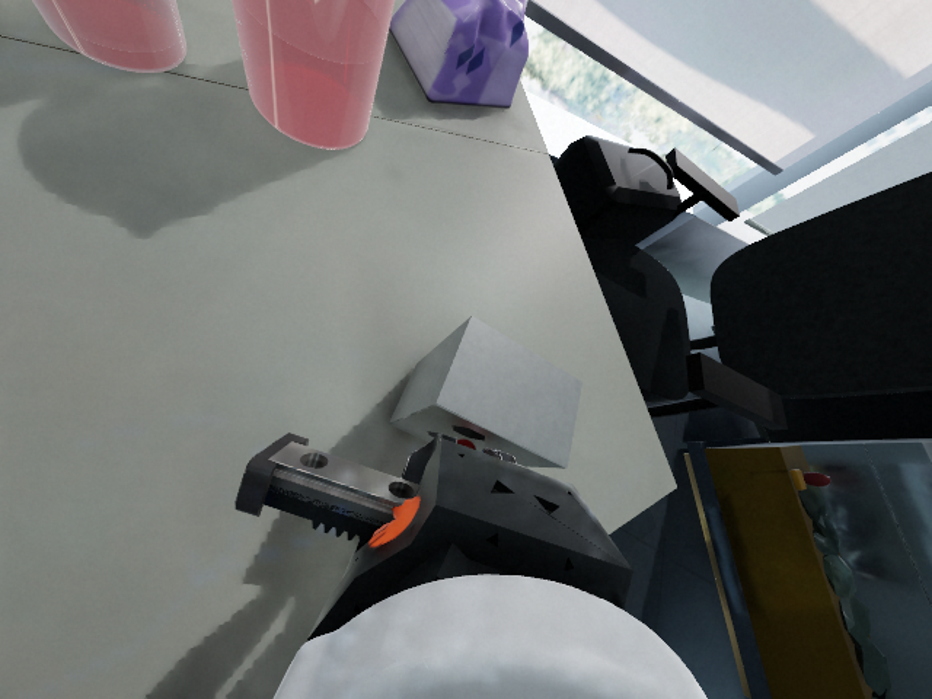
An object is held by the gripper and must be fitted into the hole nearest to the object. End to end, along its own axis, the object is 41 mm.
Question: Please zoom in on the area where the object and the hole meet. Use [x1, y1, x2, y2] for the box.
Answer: [390, 350, 540, 500]
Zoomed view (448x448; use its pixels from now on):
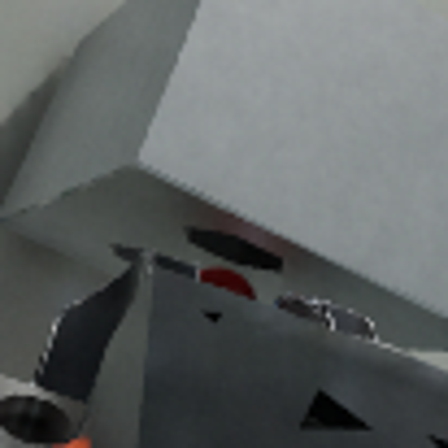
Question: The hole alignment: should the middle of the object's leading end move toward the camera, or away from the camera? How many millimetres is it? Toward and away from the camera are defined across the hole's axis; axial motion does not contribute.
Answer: Hard to tell from this view: somewhere between 9 mm toward and 5 mm away. I'd look again from closer, or from another side.
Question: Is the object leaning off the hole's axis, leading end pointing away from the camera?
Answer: Yes
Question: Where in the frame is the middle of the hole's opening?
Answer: (233, 250)
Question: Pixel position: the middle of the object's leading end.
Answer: (228, 270)
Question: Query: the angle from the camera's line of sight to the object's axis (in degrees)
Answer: 73.7 degrees
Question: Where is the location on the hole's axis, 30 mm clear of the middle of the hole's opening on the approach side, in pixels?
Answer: (169, 440)
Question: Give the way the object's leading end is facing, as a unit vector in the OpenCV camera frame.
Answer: [0.27, -0.81, 0.53]
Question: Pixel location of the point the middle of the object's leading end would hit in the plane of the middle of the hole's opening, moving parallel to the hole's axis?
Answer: (233, 254)
